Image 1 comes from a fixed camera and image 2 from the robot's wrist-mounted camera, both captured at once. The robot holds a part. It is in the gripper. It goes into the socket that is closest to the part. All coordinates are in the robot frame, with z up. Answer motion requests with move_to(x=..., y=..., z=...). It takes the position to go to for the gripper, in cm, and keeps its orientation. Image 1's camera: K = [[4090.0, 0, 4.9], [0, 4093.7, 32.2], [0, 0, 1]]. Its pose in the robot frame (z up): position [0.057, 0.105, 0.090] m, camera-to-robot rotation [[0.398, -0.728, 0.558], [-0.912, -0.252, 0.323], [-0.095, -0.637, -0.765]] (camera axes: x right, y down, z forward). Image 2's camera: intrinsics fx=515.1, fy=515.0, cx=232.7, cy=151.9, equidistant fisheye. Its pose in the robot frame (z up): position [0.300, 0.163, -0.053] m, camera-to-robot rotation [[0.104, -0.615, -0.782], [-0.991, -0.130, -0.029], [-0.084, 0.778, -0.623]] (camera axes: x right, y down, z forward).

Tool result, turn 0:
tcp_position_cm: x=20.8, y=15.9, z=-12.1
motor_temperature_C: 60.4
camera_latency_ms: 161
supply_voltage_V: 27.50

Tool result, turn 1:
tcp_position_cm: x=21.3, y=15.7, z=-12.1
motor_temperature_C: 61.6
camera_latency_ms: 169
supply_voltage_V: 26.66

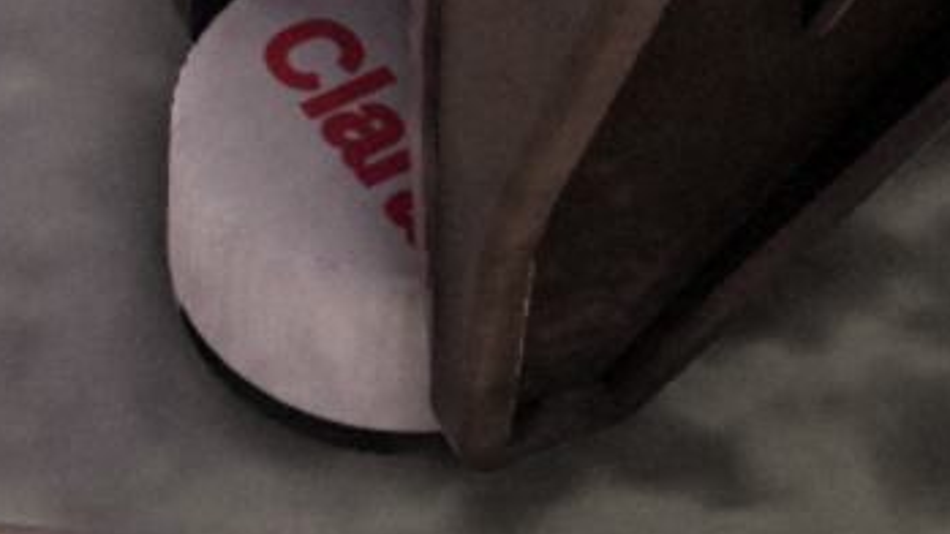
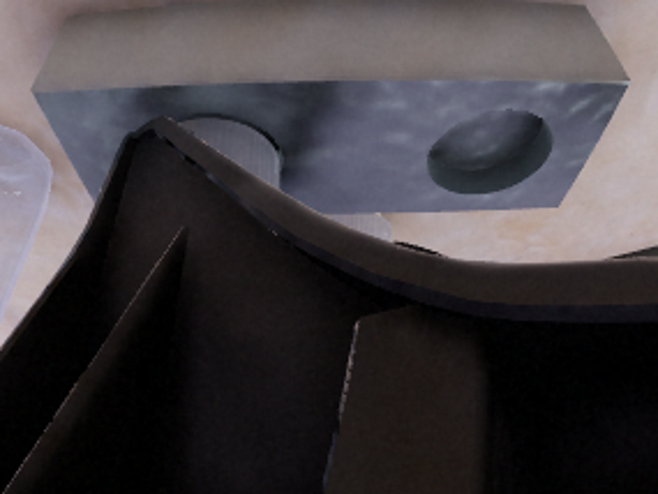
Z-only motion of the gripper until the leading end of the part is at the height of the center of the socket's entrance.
move_to(x=21.3, y=15.7, z=-12.3)
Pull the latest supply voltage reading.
26.66 V
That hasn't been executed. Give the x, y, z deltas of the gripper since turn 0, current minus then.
x=0.5, y=-0.2, z=0.0
